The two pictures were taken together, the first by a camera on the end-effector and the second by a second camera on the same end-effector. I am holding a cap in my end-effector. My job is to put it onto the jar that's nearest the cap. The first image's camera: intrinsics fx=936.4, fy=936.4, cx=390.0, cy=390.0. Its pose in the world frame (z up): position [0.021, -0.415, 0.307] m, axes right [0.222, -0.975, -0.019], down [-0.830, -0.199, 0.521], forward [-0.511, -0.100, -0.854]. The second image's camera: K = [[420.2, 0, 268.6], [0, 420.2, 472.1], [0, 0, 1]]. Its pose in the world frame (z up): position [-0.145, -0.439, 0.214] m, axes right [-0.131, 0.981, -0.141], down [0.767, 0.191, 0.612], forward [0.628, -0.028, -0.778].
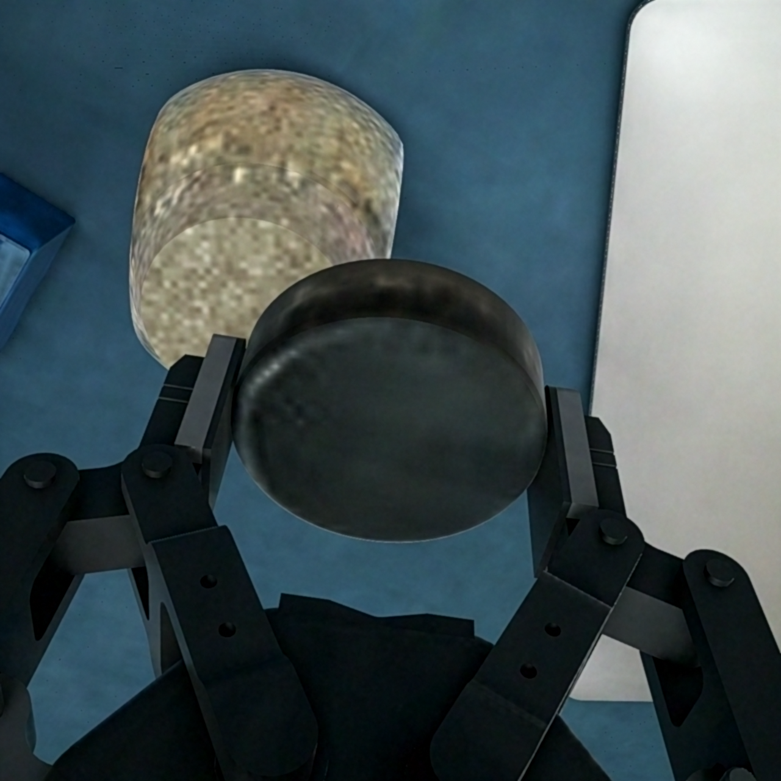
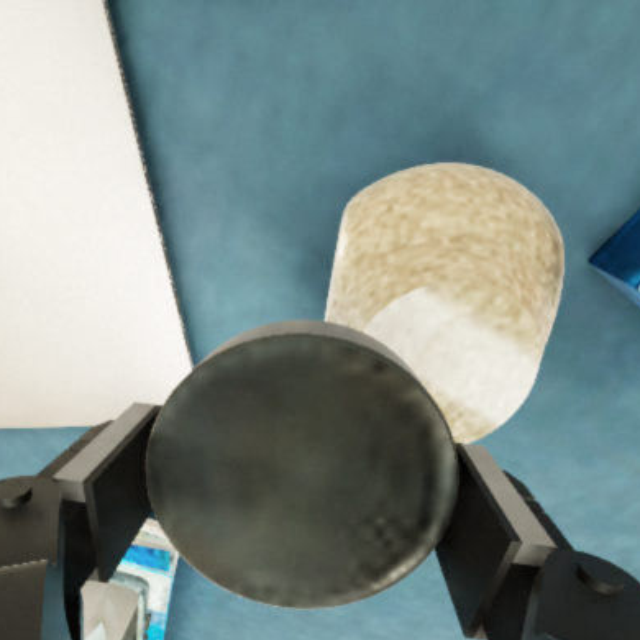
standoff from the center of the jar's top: 37.4 mm
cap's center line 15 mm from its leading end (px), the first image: (388, 429)
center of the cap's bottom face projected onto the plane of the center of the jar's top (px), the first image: (395, 307)
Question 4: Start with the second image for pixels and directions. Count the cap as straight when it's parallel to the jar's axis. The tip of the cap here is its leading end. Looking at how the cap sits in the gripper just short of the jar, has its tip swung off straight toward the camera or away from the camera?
Its tip has swung 9° away from the camera.
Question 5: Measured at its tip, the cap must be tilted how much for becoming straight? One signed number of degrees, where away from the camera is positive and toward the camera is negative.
-9°
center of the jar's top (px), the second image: (437, 377)
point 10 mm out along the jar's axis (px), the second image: (443, 393)
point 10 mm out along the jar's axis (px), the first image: (240, 335)
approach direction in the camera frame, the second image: [0.14, -0.61, 0.78]
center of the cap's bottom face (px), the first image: (392, 382)
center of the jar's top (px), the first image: (246, 317)
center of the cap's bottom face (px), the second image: (299, 458)
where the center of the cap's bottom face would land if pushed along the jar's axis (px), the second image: (309, 389)
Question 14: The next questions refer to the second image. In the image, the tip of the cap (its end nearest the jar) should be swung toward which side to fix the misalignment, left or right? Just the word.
right
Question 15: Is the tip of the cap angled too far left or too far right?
Too far left
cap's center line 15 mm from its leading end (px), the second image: (296, 488)
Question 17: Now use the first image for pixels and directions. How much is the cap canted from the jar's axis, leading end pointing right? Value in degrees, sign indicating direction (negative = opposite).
1
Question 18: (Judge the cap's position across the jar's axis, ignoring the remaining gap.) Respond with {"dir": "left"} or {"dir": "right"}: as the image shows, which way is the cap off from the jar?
{"dir": "right"}
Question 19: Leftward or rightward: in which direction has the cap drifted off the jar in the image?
Rightward
